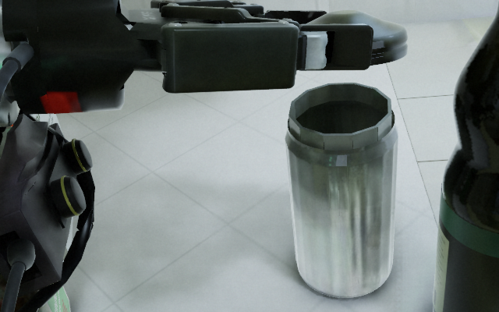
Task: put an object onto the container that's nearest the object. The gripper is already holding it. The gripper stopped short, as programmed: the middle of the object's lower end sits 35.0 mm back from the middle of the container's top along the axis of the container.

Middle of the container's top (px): [339, 106]
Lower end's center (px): [344, 54]
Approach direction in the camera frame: [0.11, 0.80, 0.58]
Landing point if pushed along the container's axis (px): [345, 107]
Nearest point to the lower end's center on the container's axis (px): [338, 53]
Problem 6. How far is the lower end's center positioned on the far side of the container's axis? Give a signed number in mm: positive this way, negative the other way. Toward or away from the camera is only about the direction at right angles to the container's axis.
-1
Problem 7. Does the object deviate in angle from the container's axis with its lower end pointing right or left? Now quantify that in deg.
Left, 1 deg
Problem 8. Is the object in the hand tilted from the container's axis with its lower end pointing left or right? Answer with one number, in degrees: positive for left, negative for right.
+1
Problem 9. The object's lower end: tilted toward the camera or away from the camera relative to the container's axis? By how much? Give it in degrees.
Toward, 15 deg
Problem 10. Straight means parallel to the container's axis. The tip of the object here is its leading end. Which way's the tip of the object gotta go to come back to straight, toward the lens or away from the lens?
Away
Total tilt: 15 deg
